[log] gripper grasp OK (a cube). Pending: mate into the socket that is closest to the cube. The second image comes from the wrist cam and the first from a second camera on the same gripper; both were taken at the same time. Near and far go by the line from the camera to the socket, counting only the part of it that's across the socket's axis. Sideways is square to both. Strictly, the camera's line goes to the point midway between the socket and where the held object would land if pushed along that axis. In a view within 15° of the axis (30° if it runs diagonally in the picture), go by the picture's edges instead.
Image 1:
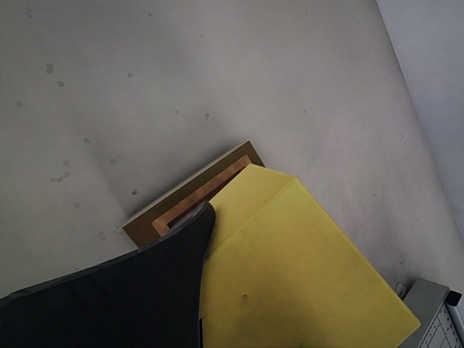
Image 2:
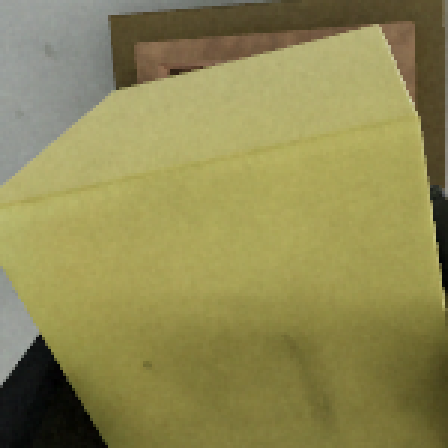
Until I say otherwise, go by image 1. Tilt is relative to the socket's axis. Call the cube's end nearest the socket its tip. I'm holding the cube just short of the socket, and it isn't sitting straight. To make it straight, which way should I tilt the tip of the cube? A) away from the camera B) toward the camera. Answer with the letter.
B
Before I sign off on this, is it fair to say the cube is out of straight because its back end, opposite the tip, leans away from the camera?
No
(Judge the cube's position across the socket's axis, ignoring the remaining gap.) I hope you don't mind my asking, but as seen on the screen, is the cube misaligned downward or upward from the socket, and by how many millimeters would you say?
Downward, 1 mm
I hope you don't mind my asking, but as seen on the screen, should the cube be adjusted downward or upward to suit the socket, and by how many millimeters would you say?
Upward, 1 mm
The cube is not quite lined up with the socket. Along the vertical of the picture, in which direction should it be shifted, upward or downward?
Upward
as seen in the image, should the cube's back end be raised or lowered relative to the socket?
it should be raised.
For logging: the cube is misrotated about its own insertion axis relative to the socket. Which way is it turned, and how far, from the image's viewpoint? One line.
counterclockwise 9 degrees
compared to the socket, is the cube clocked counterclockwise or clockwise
counterclockwise
